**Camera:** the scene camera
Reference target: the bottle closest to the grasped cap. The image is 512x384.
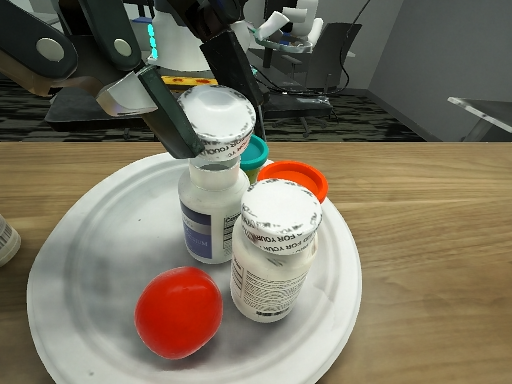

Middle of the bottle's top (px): [214, 156]
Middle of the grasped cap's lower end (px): [214, 134]
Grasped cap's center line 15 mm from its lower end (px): [216, 113]
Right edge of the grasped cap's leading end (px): [248, 137]
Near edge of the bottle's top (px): [214, 172]
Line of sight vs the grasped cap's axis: 41°
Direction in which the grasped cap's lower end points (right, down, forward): [-0.21, 0.46, 0.86]
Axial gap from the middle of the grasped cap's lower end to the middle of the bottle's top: 14 mm
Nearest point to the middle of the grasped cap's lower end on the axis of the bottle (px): [214, 134]
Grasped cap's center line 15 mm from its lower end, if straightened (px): [214, 107]
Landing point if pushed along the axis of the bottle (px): [214, 156]
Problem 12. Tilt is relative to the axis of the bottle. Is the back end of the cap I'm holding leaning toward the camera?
Yes.
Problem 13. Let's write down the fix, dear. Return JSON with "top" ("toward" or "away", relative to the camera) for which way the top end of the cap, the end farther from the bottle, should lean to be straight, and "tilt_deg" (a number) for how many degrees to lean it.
{"top": "away", "tilt_deg": 20}
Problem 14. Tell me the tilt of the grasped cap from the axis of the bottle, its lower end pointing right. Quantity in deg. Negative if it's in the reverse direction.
-4
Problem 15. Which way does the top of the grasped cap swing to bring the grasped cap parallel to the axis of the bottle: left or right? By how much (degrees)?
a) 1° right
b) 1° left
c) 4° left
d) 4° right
c
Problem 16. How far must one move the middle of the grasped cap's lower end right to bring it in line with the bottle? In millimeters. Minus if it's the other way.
0
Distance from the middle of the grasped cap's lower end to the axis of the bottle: 0 mm
